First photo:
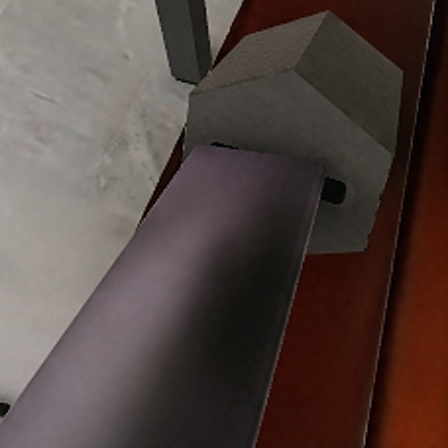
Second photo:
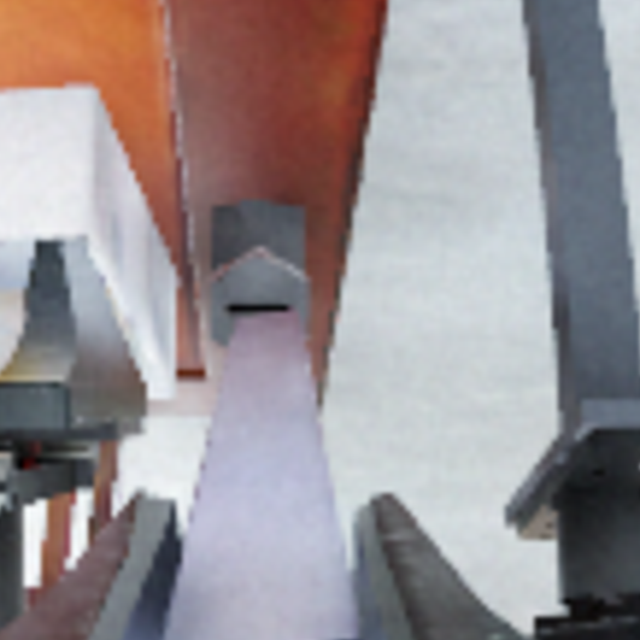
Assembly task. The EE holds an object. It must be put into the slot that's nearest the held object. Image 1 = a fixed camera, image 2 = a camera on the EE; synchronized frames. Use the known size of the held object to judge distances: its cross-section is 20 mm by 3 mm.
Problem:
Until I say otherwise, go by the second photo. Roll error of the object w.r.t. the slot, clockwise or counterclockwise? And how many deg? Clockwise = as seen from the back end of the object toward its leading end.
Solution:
counterclockwise, 10.6 degrees
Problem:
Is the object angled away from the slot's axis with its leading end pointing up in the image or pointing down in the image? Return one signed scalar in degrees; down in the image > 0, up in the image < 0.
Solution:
1.1
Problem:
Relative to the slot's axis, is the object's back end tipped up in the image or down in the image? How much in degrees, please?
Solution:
up, 1.1 degrees
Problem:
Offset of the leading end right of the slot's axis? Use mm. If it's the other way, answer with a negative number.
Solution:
2.5
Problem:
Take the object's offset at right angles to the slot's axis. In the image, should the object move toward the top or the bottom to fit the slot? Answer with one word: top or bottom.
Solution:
top
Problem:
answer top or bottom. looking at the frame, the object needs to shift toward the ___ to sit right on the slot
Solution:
top
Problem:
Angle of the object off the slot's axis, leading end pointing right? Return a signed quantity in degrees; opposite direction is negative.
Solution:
1.2
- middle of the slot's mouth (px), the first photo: (273, 172)
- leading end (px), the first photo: (257, 160)
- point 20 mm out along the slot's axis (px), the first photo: (232, 259)
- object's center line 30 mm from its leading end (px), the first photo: (181, 317)
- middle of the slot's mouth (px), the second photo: (258, 311)
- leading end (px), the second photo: (267, 318)
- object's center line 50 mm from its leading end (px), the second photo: (266, 338)
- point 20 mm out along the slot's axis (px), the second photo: (259, 319)
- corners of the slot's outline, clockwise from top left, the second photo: (224, 304), (293, 304), (293, 318), (224, 317)
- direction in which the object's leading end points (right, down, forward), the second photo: [0.04, -0.21, 0.98]
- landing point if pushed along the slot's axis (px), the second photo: (267, 317)
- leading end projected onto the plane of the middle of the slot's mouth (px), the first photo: (259, 156)
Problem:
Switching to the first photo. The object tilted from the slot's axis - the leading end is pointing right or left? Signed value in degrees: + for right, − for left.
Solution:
-1.4
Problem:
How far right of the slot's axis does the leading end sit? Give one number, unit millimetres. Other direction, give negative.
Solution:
-2.9
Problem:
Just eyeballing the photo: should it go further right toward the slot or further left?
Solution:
It should go further right.
